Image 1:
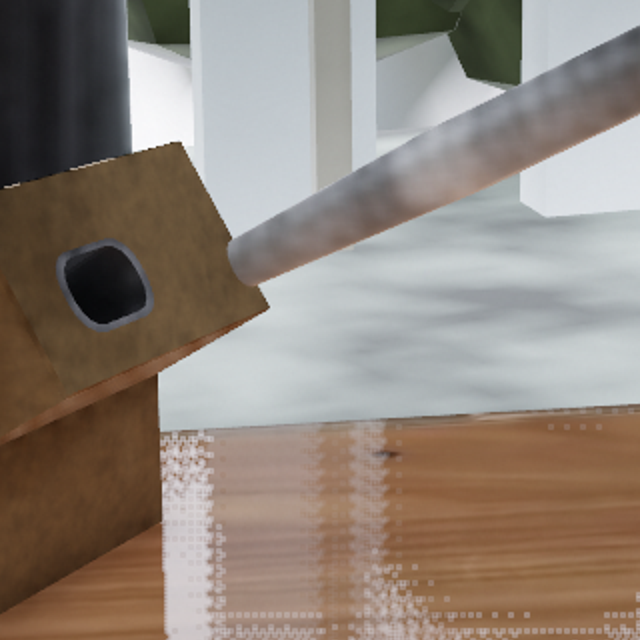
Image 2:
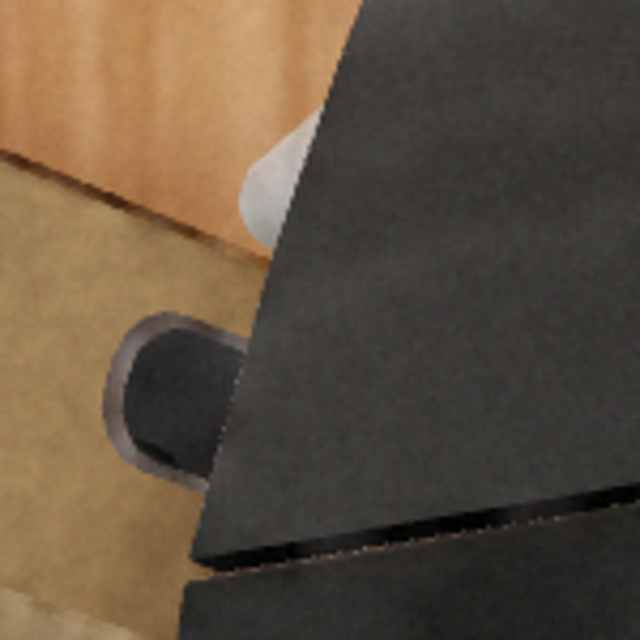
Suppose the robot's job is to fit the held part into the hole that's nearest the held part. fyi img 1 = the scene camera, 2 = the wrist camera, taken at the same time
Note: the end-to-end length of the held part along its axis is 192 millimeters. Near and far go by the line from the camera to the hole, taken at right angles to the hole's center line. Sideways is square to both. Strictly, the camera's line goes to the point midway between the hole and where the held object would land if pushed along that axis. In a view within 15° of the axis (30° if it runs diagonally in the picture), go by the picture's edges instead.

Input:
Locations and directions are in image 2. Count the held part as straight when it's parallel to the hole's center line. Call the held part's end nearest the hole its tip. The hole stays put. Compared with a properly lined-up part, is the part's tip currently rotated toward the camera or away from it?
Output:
The tip is rotated 6° toward the camera.

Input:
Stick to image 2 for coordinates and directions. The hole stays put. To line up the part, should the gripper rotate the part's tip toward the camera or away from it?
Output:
Rotate the tip 6° away from the camera.
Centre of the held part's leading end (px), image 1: [253, 258]
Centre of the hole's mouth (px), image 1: [106, 284]
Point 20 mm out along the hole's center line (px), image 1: [230, 206]
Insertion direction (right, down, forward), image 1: [-0.70, 0.40, 0.58]
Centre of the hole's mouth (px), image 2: [222, 413]
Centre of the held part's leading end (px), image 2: [299, 215]
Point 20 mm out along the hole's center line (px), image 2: [387, 311]
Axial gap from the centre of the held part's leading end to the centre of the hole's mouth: 16.0 mm
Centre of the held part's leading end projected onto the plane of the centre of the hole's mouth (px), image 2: [171, 299]
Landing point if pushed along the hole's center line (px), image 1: [154, 317]

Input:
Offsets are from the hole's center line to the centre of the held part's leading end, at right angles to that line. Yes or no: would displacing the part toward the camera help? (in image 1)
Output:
Yes

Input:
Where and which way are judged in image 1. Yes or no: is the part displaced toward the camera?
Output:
No
